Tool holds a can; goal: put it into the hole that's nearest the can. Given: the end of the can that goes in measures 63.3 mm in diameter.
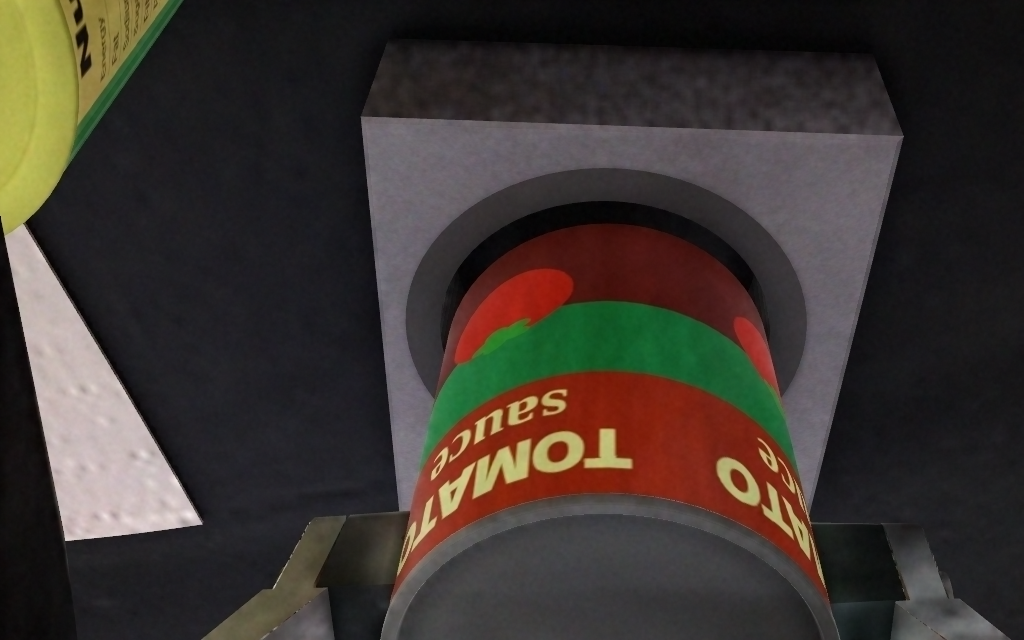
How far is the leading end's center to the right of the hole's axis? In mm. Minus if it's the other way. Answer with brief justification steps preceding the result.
Leading end at (605, 366), hole at (603, 338)
Gap along the axis ≈ 8.4 mm
Pushed straight in, it lands at (605, 338)
Its miss has a component of 2.9 px to the right
Scale that way ≈ 4.91 px/mm
Offset = 2.9 / 4.91 = 0.6 mm
Final answer: 0.6

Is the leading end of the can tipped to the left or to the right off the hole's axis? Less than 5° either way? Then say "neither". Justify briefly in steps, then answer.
Leading end at (605, 366)
50 mm back along its center line: (606, 536)
If it were straight, that would be at (602, 568)
The difference has a component of 3.8 px to the right
At about 6.17 px/mm, that's 3.8 / 6.17 = 0.6 mm
Its back end leans asin(0.6 / 50) = 1° that way, so its leading end points to the left
Final answer: neither

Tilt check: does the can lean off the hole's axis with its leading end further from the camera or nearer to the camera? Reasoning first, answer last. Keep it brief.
Leading end at (605, 366)
50 mm back along its center line: (606, 536)
If it were straight, that would be at (602, 568)
The difference has a component of 29.4 px nearer to the camera
At about 3.95 px/mm, that's 29.4 / 3.95 = 7.4 mm
Its back end leans asin(7.4 / 50) = 9° that way, so its leading end points further from the camera
Final answer: Further

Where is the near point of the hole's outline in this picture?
(605, 200)

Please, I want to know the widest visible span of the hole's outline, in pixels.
329

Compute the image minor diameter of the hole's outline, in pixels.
251

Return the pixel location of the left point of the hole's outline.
(440, 335)

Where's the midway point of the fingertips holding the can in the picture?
(606, 557)

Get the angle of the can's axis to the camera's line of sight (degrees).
33

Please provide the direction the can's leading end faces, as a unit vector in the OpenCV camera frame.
[0.07, -0.51, 0.86]

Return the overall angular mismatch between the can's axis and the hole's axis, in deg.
9
